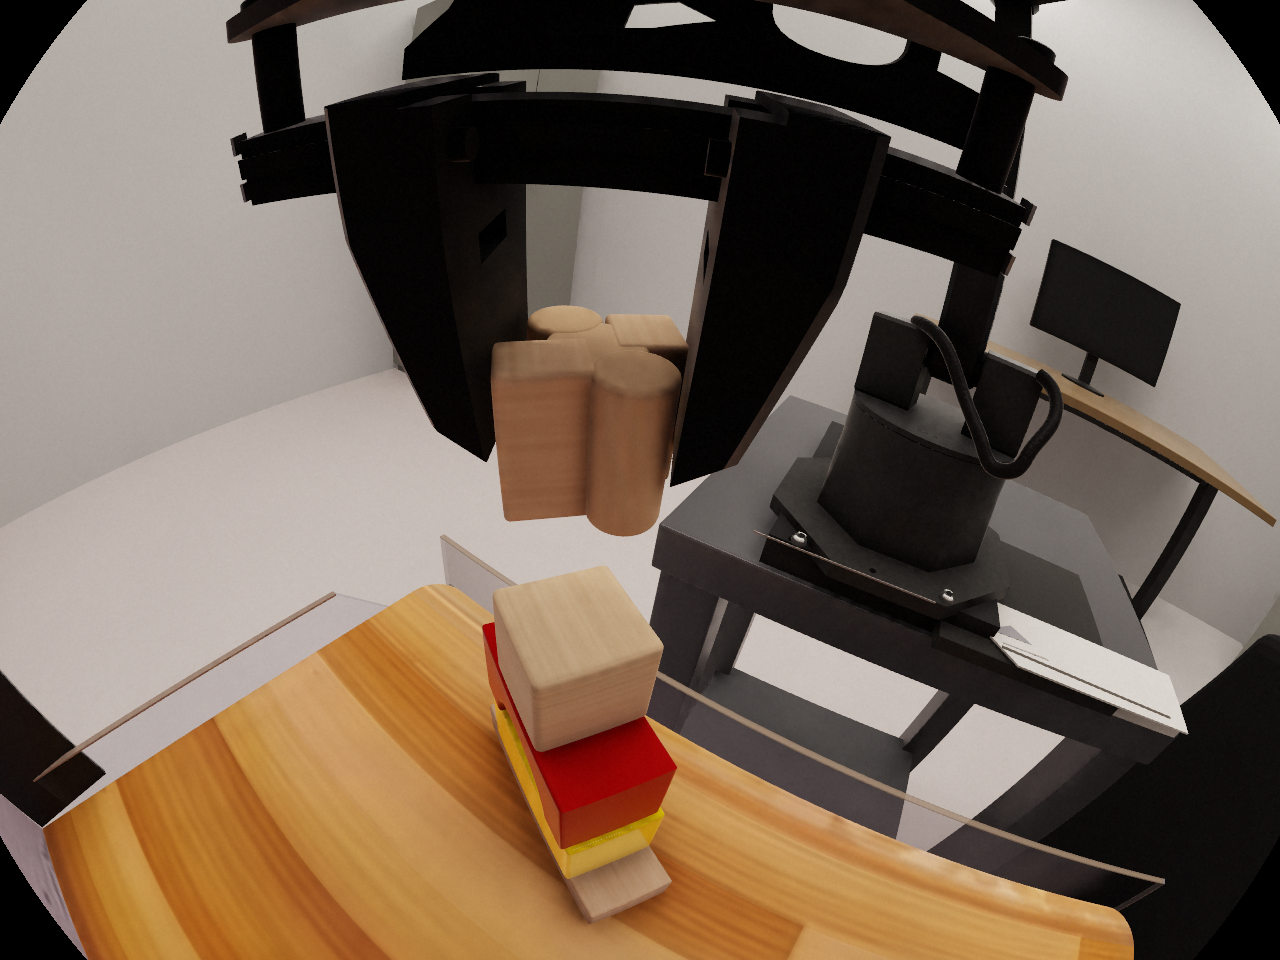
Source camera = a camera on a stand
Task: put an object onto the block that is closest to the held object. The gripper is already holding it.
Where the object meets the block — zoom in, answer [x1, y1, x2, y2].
[360, 220, 990, 850]
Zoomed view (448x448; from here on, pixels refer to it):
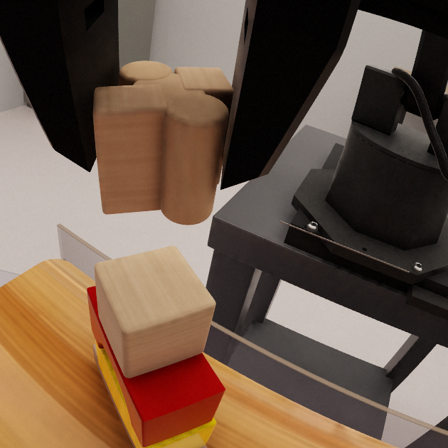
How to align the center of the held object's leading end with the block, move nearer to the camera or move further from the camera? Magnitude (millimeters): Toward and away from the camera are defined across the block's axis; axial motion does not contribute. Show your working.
Lower end at (161, 182), block at (153, 281)
Gap along the axis ≈ 34.4 mm
Pushed straight on, it lands at (152, 280)
Its miss has a component of 0.8 px further from the camera
Scale that way ≈ 2.37 px/mm
Offset = 0.8 / 2.37 = 0.3 mm
Answer: 0.3 mm nearer
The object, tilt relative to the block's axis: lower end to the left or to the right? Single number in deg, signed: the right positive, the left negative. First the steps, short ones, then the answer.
Lower end at (161, 182)
20 mm back along its center line: (164, 111)
If it were straight, that would be at (169, 105)
The difference has a component of 4.1 px to the left
At about 4.61 px/mm, that's 4.1 / 4.61 = 0.9 mm
Its rear end leans asin(0.9 / 20) = 3° that way, so its lower end points to the right
Answer: 3
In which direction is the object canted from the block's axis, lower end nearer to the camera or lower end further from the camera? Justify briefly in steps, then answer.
If it were straight, the object would be seen about 60° from end-on
It's seen about 49° from end-on
Its rear end leans 60 - 49 = 11° nearer to the camera, so its lower end points further from the camera
Answer: further
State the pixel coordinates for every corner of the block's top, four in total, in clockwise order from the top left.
(93, 260), (175, 242), (218, 301), (124, 331)
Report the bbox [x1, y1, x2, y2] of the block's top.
[93, 242, 218, 331]
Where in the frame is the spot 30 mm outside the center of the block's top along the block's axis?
(160, 198)
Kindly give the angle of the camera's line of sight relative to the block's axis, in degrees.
44
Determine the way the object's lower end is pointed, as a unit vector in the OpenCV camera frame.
[-0.10, 0.76, 0.65]
